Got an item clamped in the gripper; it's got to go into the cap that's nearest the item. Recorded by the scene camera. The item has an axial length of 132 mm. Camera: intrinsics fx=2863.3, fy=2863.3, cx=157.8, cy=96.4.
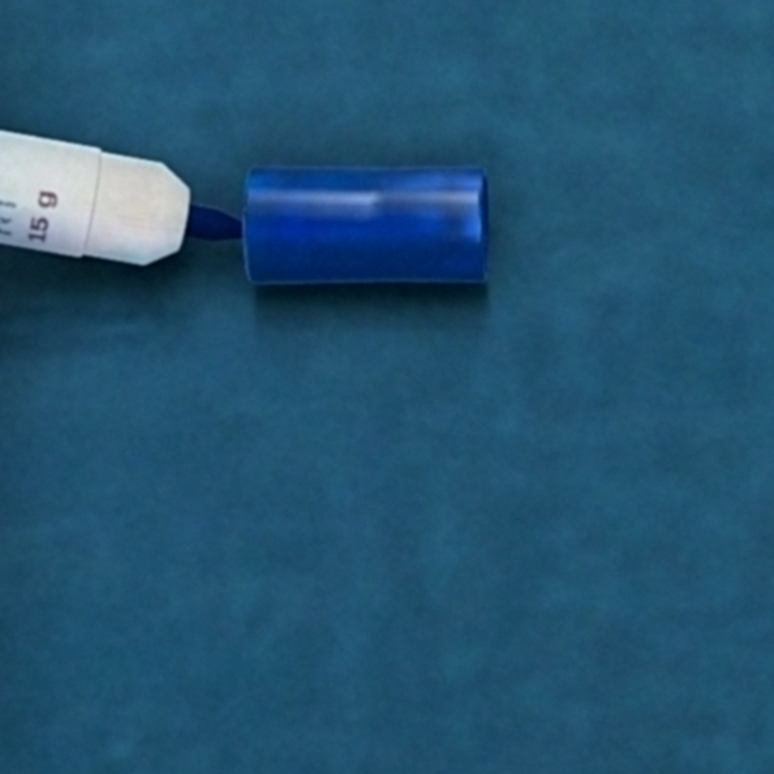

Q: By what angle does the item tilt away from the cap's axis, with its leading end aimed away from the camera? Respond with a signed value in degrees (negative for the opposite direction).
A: +16
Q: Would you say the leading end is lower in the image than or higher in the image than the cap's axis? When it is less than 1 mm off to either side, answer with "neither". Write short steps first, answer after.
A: Leading end at (244, 230), cap at (251, 225)
Gap along the axis ≈ 0.9 mm
Pushed straight in, it lands at (251, 230)
Its miss has a component of 5.2 px toward the bottom of the picture
Scale that way ≈ 7.81 px/mm
Offset = 5.2 / 7.81 = 0.7 mm
Final answer: neither
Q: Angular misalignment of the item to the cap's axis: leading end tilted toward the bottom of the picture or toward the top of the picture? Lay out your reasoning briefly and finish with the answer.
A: Leading end at (244, 230)
20 mm back along its center line: (91, 203)
If it were straight, that would be at (91, 231)
The difference has a component of 27.8 px toward the top of the picture
At about 7.79 px/mm, that's 27.8 / 7.79 = 3.6 mm
Its tail end leans asin(3.6 / 20) = 10° that way, so its leading end points toward the bottom of the picture
Final answer: Down
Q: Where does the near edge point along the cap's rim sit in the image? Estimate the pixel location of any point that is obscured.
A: (243, 225)
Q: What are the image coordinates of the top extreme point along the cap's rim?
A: (251, 171)
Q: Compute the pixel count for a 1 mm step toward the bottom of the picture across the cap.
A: 7.8
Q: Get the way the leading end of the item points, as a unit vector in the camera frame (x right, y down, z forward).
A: [0.98, 0.18, 0.09]
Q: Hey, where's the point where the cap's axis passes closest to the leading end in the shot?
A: (244, 225)
